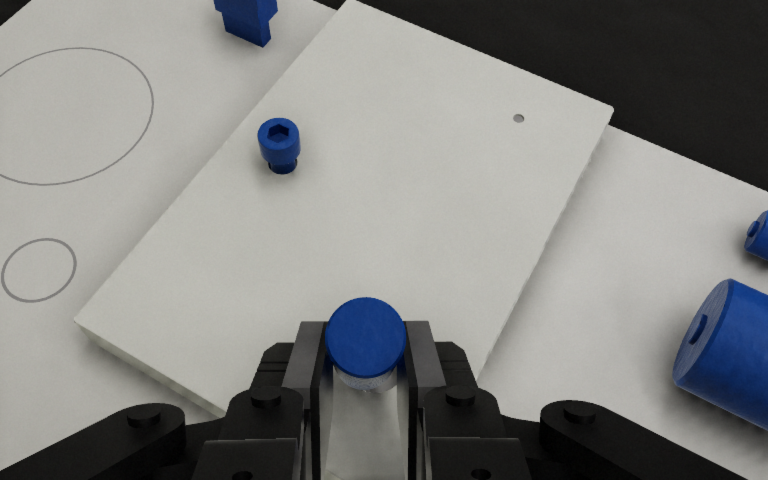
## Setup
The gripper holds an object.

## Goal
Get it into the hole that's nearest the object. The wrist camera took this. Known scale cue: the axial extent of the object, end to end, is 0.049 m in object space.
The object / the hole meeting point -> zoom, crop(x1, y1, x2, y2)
crop(190, 170, 460, 440)
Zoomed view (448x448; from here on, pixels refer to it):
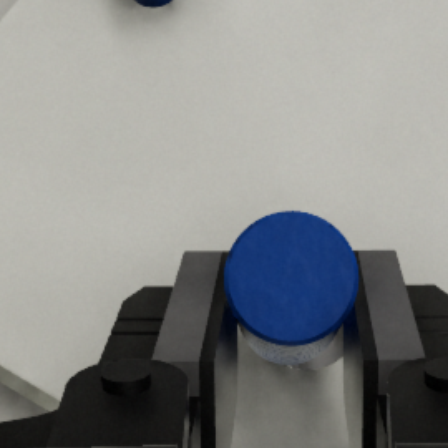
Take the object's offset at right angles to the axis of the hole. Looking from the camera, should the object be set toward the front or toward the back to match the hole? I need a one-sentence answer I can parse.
It should be set toward the back.
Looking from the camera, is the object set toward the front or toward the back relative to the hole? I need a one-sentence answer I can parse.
It is set toward the front.
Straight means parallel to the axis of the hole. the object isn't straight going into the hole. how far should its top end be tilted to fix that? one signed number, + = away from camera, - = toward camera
+16°
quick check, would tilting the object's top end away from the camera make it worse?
no
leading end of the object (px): x=289, y=313
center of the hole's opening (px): x=306, y=318
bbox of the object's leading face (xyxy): [238, 263, 339, 364]
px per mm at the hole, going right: 6.2
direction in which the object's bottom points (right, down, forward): [-0.03, 0.25, 0.97]
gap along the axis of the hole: 6 mm
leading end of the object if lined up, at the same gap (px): x=307, y=304
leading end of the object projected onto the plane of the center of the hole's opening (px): x=289, y=326
